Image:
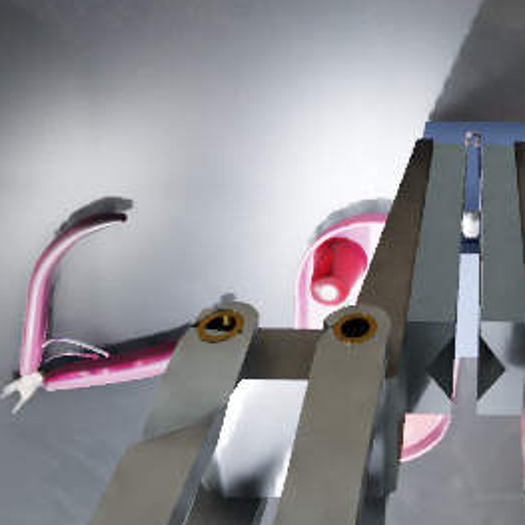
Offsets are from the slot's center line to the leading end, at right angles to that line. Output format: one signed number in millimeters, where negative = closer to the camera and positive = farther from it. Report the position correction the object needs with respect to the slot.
2
